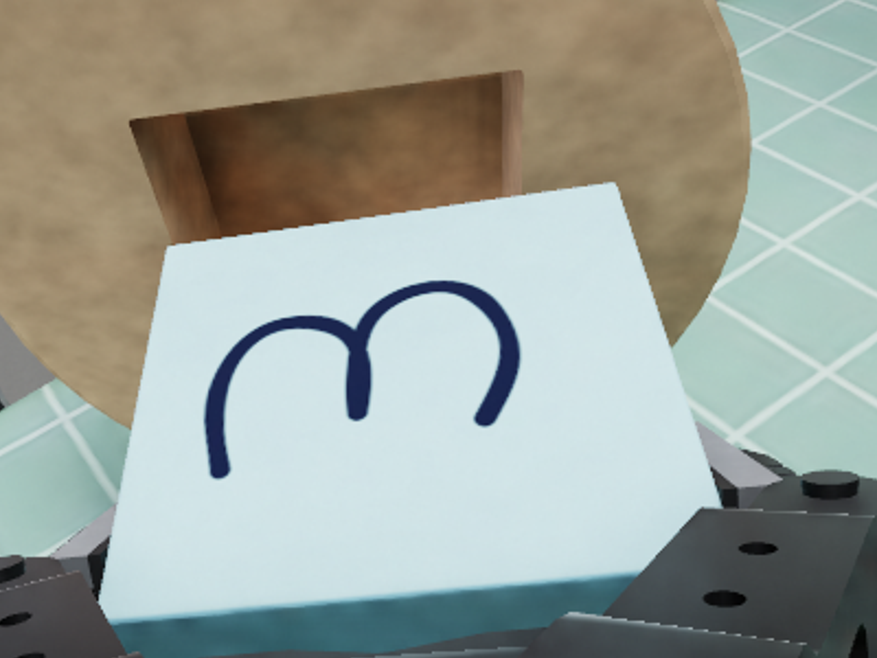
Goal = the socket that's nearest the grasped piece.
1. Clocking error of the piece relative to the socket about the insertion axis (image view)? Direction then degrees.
CCW 2 deg
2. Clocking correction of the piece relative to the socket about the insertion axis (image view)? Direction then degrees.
CW 2 deg
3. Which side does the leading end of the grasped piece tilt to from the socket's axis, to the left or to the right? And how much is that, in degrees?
1° left
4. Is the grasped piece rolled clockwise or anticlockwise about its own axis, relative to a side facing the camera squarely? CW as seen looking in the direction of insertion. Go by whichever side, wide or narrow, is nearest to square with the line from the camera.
Anticlockwise
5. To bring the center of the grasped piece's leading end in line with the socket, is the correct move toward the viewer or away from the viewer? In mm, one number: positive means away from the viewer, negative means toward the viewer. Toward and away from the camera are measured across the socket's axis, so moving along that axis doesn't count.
-1
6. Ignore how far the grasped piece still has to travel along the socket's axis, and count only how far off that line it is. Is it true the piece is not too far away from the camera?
No
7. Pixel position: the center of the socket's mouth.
[349, 257]
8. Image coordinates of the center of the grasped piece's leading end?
[410, 372]
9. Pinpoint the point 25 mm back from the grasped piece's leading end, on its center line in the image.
[417, 482]
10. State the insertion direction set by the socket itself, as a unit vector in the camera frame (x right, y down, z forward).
[0.00, -0.78, 0.62]
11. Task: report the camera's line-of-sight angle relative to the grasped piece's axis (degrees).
46
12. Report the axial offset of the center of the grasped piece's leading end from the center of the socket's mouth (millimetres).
32
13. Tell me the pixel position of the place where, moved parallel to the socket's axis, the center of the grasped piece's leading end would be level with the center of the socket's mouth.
[404, 259]
